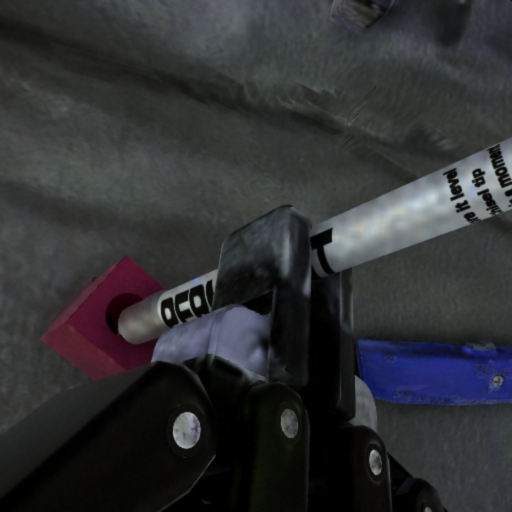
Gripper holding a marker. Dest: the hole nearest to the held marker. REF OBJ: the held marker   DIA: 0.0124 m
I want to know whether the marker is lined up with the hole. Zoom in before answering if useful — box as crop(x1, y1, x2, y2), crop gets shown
crop(60, 250, 230, 420)
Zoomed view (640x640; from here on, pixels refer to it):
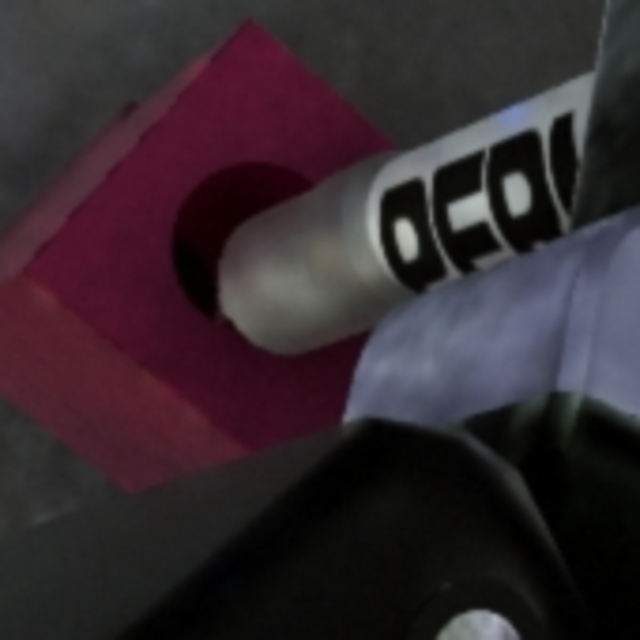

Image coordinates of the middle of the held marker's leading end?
(229, 304)

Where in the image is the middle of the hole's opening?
(258, 246)

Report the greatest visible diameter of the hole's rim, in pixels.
173 px

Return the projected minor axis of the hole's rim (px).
168 px

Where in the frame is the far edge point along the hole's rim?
(334, 213)

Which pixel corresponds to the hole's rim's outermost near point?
(178, 282)

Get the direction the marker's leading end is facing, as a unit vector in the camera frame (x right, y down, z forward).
[-0.73, 0.32, 0.60]

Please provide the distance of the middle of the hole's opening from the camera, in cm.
15.4 cm

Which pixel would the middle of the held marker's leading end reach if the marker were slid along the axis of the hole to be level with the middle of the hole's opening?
(229, 304)

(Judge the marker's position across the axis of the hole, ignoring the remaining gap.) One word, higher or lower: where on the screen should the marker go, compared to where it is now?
higher

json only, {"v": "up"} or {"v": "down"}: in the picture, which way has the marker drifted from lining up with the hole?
{"v": "down"}

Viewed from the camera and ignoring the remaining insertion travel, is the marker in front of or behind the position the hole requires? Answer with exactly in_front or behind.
in_front

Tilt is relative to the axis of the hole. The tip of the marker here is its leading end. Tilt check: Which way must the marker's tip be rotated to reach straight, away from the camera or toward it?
The tip must be rotated 16° away from the camera.

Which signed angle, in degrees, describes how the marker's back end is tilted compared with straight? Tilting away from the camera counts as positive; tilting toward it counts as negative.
+16°
